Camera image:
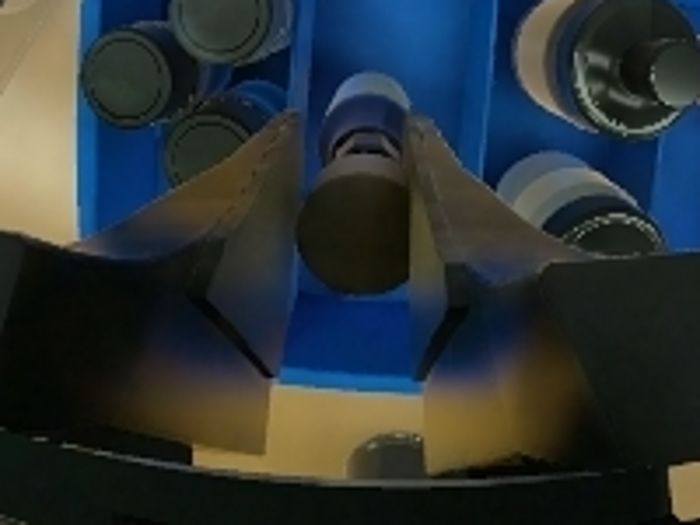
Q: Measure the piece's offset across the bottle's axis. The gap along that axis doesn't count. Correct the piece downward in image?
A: Yes
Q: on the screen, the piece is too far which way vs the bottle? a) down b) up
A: b
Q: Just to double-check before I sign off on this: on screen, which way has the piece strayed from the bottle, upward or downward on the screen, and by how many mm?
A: Upward, 3 mm
